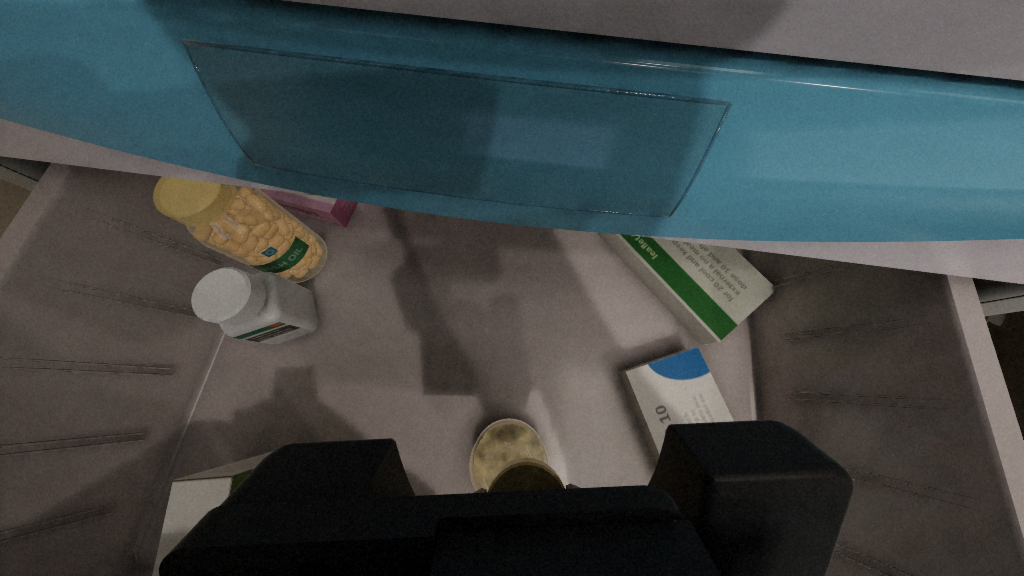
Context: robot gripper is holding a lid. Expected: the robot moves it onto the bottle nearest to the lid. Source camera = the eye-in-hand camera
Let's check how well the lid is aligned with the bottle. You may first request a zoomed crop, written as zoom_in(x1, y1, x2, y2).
zoom_in(440, 386, 630, 576)
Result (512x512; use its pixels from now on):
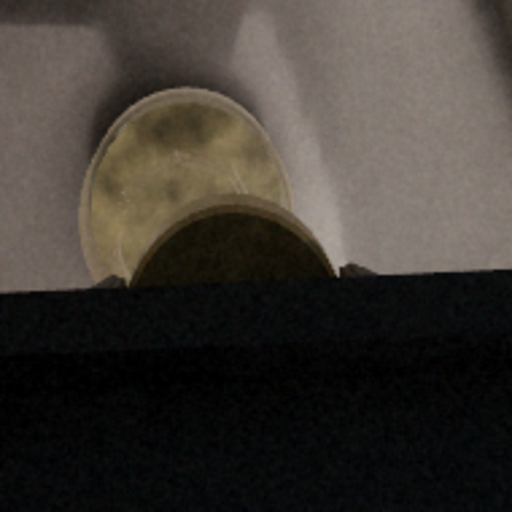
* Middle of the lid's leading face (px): [233, 314]
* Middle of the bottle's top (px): [187, 244]

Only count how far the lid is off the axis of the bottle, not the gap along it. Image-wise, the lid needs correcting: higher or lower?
Higher
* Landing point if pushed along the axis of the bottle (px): [227, 274]
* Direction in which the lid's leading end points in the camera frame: [0.01, 0.30, 0.95]
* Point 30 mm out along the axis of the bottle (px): [188, 297]
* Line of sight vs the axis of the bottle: 14.1°
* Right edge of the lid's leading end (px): [343, 315]

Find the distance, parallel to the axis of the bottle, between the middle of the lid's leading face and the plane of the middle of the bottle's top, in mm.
Unclear when looking along the axis: probably 13 to 34 mm. A side view would help.
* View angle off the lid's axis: 17.0°

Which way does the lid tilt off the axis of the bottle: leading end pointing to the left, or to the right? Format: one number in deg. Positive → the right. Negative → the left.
1.2
